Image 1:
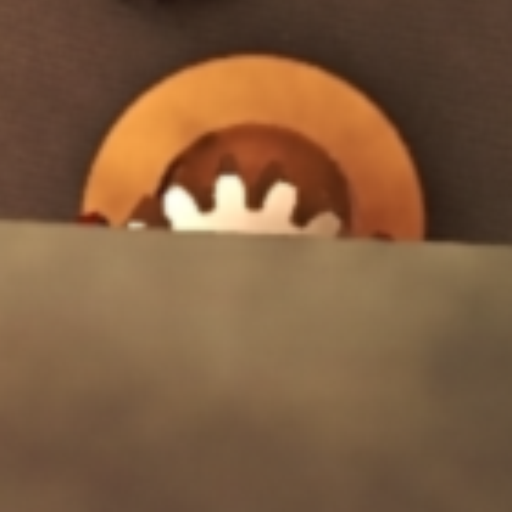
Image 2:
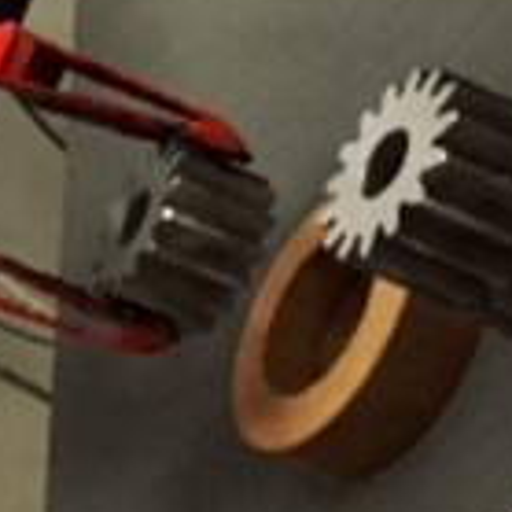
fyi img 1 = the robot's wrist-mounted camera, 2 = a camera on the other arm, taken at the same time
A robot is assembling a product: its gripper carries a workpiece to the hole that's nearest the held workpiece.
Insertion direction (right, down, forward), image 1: [0.02, -0.16, 0.99]
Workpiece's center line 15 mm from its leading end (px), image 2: (172, 234)
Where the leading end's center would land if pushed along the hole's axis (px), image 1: (235, 244)
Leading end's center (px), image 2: (228, 258)
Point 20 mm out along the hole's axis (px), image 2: (243, 279)
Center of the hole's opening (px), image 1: (254, 231)
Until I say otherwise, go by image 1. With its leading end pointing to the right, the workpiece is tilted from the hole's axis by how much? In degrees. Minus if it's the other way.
-1
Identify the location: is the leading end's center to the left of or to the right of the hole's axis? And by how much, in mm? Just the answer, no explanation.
3.8 mm left
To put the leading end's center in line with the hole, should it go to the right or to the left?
Right
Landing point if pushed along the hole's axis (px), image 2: (317, 297)
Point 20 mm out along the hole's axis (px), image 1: (256, 250)
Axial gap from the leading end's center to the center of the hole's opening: 24.4 mm
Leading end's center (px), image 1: (235, 271)
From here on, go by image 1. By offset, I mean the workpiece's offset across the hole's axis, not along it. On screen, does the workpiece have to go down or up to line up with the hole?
Up
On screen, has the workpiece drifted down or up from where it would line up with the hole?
Down
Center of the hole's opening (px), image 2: (316, 312)
